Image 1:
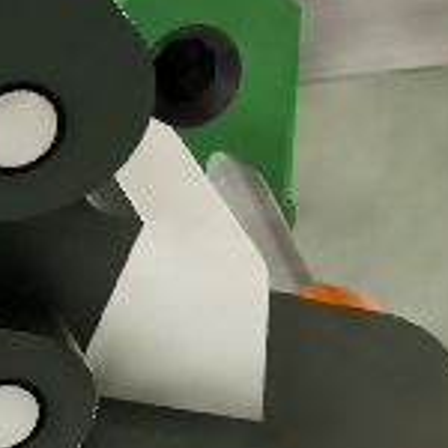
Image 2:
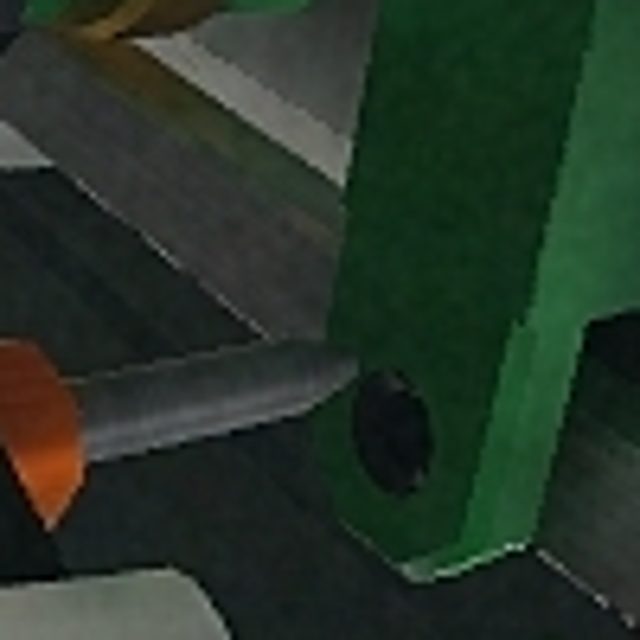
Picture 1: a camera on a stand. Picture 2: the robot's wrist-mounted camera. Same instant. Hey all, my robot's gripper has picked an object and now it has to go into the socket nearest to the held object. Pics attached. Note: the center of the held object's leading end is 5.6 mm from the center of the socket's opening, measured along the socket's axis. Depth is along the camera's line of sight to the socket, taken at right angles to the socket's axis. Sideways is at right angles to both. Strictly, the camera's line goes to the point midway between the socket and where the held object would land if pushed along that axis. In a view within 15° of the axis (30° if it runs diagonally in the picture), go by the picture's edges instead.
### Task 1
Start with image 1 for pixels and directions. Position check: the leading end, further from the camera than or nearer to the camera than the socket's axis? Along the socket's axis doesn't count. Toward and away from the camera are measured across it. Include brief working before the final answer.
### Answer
Image 1: leading end at (220, 164), socket at (190, 77)
Image 2: leading end at (344, 363), socket at (391, 432)
Let g be the gap along the axis, d the offset away from image 1's camera, and s the offset to the right in image 1
s ≈ -3.7 mm
In image 1 it looks 7.8 mm out along the axis: 0.52 g + 0.85 d + 0.01 s = 7.8
In image 2 it looks 2.5 mm out along the axis: 0.79 g + 0.07 d + 0.61 s = 2.5
Solving: g = 5.5 mm, d = 5.9 mm
=> Further
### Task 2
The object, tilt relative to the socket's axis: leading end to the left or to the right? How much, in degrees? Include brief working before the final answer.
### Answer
Leading end at (220, 164)
20 mm back along its center line: (273, 272)
If it were straight, that would be at (308, 256)
The difference has a component of 35.6 px to the left
At about 11.41 px/mm, that's 35.6 / 11.41 = 3.1 mm
Its rear end leans asin(3.1 / 20) = 9° that way, so its leading end points to the right
=> Right, 9°
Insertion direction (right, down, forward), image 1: [-0.41, -0.50, 0.76]
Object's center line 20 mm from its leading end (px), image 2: (159, 404)
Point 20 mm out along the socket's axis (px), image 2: (187, 472)
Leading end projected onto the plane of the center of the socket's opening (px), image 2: (398, 354)
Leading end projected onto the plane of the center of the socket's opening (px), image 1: (198, 141)
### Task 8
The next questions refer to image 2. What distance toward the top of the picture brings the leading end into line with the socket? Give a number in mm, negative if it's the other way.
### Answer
-6.2
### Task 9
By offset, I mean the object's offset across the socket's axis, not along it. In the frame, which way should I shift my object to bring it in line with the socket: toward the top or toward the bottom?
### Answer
bottom
